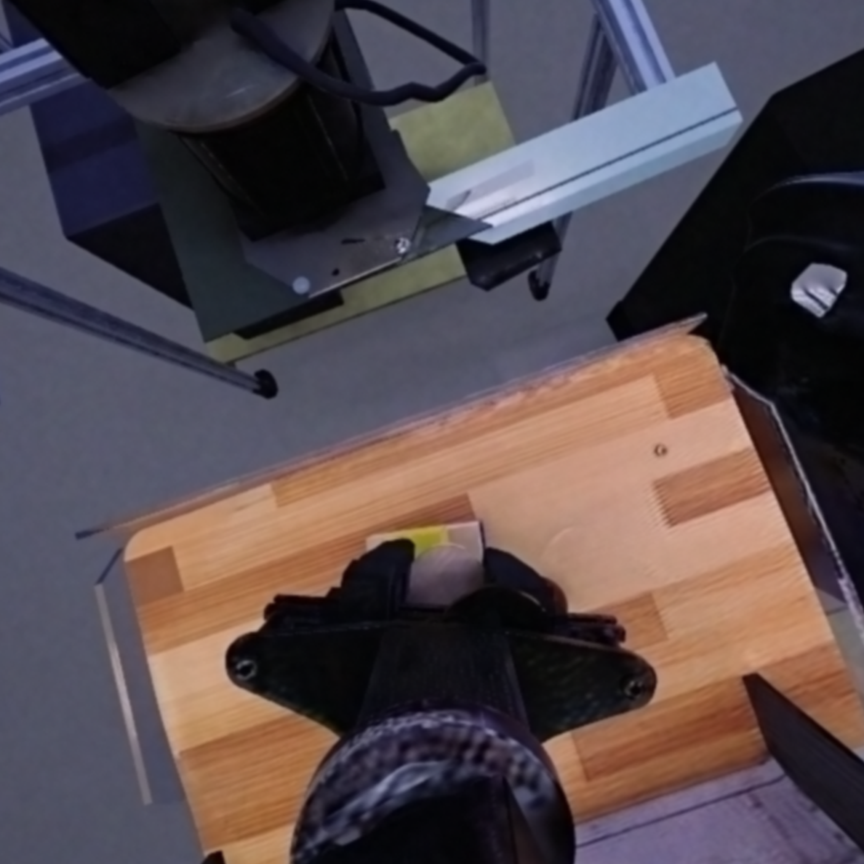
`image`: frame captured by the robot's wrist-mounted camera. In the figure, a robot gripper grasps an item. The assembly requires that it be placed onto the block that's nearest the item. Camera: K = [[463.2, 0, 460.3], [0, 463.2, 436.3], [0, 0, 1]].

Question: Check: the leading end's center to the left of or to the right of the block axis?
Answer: right

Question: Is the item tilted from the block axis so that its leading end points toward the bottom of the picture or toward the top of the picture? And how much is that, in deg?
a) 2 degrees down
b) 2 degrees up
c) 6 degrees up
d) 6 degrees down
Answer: d

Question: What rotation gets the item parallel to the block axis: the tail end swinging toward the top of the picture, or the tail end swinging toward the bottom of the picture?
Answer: down

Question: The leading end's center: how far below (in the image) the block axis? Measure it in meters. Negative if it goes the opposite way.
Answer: 0.0006

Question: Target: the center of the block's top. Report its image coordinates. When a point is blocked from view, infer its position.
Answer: [415, 566]

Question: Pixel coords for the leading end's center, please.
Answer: [445, 579]

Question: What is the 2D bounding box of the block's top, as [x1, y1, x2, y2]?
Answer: [381, 530, 450, 603]

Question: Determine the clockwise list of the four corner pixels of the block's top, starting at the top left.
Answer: [381, 538], [441, 530], [450, 595], [389, 603]

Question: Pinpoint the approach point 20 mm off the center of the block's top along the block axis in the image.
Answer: [407, 575]

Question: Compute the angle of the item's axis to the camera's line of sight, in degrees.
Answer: 6 degrees

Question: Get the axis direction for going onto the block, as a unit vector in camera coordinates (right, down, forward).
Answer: [0.07, 0.09, 0.99]

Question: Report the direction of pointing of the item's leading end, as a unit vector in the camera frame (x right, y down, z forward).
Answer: [-0.04, 0.20, 0.98]

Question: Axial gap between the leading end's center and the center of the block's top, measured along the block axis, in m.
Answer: Hard to tell from nearly end-on: roughly 0.0100 to 0.0340 m. A look from the side would settle it.

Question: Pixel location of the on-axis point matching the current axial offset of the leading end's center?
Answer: [406, 577]

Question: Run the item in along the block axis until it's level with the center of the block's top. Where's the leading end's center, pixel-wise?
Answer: [450, 568]

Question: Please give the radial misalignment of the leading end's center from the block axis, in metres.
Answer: 0.0162 m
